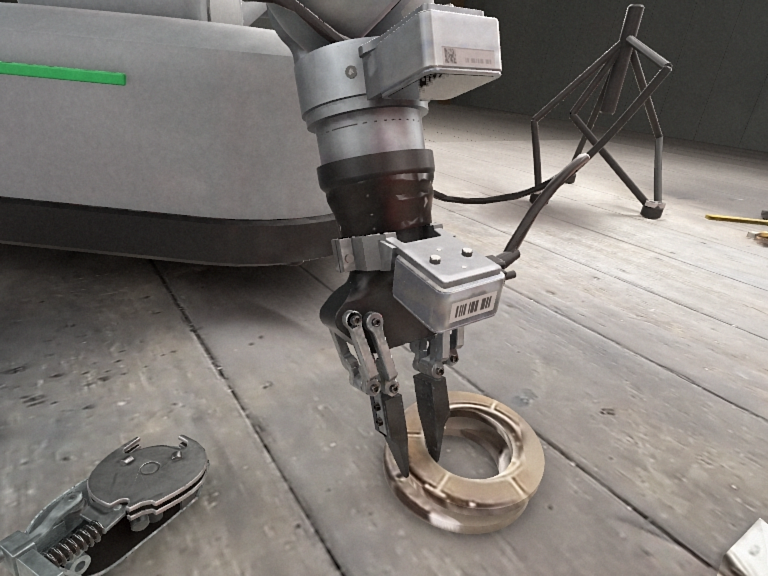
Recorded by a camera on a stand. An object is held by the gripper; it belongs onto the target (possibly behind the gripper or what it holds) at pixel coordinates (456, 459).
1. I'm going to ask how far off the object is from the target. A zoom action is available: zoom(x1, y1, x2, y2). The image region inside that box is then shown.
zoom(300, 236, 640, 576)
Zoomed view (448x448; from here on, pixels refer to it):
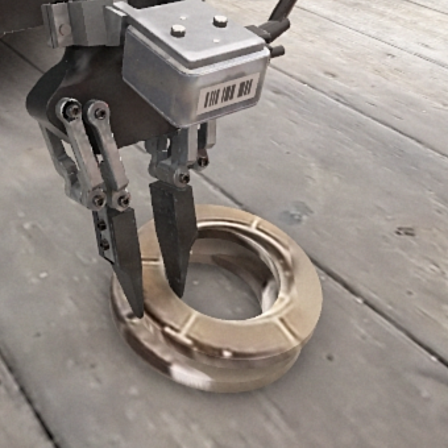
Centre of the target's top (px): (206, 294)
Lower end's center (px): (219, 280)
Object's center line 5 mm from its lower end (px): (221, 273)
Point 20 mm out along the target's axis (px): (212, 266)
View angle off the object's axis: 43°
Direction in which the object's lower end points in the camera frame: [-0.05, 0.87, 0.49]
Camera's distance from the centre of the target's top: 34.5 cm
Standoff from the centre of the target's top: 5.5 mm
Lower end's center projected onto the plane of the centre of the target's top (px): (218, 287)

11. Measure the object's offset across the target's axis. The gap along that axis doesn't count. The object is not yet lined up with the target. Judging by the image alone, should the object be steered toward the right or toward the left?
Toward the left

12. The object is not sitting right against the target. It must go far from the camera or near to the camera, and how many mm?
Near to the camera, by 7.1 mm.

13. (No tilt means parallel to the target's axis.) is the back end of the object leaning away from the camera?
no

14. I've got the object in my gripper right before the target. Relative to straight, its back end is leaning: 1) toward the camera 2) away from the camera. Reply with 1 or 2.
1
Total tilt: 4°
